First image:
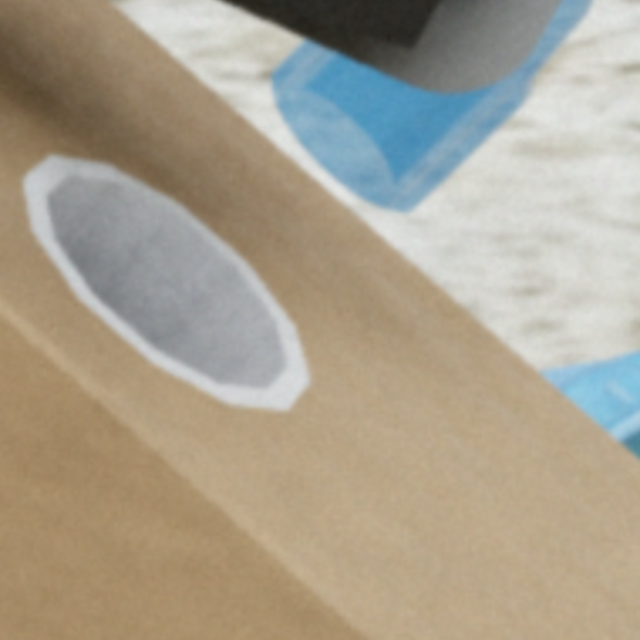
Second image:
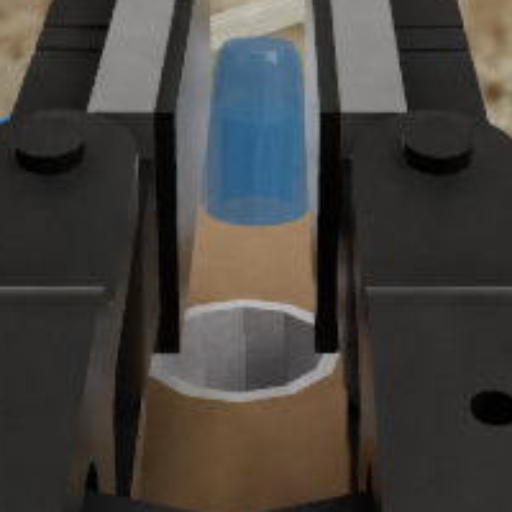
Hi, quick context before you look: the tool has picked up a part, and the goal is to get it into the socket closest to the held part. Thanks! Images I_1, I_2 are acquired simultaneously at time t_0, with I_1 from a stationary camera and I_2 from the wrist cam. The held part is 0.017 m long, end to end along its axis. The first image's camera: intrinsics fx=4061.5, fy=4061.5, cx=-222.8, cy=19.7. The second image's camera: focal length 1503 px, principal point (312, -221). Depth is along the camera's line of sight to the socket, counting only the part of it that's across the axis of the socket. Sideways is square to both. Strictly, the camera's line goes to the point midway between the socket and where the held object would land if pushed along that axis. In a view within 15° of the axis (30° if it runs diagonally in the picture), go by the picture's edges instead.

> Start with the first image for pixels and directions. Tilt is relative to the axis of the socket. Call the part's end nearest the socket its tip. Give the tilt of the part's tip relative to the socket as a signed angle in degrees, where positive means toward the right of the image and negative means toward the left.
-4°

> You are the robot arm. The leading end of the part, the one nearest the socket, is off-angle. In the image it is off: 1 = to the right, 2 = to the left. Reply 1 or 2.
2

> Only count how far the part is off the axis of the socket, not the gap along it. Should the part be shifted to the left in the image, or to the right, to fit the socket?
It should be shifted to the left.

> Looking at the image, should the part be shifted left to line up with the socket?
Yes

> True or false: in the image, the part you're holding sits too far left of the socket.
False

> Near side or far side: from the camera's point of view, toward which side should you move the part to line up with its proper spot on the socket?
Far side

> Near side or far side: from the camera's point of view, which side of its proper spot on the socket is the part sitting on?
Near side
